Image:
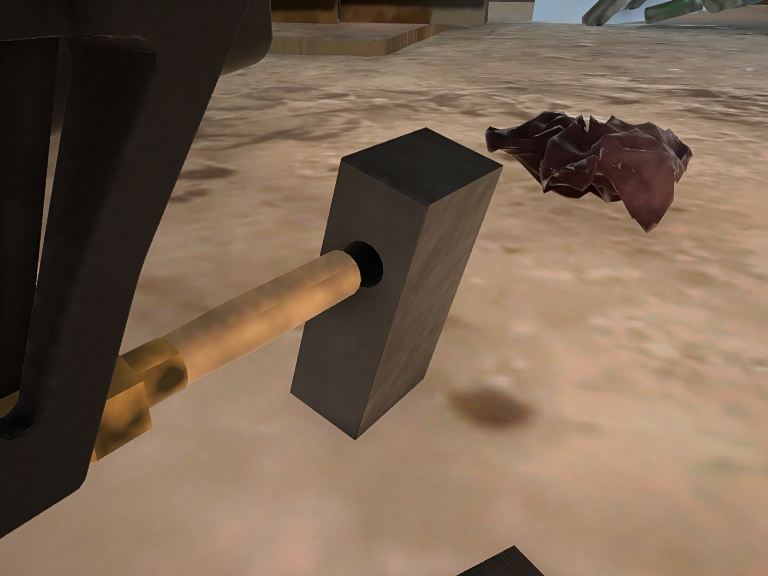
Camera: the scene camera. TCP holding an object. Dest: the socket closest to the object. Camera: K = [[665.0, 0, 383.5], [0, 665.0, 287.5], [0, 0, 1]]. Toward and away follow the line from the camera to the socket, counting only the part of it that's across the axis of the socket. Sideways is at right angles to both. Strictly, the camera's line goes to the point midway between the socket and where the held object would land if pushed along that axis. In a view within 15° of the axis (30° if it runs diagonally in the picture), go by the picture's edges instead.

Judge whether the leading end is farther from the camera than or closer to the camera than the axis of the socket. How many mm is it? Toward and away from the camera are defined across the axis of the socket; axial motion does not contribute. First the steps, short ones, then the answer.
Leading end at (341, 272), socket at (362, 264)
Gap along the axis ≈ 9.1 mm
Pushed straight in, it lands at (365, 259)
Its miss has a component of 4.6 px closer to the camera
Scale that way ≈ 3.15 px/mm
Offset = 4.6 / 3.15 = 1.5 mm
Answer: closer, 1.5 mm
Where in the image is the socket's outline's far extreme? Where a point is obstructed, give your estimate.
(346, 273)
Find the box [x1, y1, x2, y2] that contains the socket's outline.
[342, 240, 383, 287]
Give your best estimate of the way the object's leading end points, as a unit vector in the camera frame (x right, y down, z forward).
[0.58, -0.35, 0.74]
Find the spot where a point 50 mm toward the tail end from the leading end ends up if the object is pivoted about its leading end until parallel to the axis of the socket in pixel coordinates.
(161, 375)
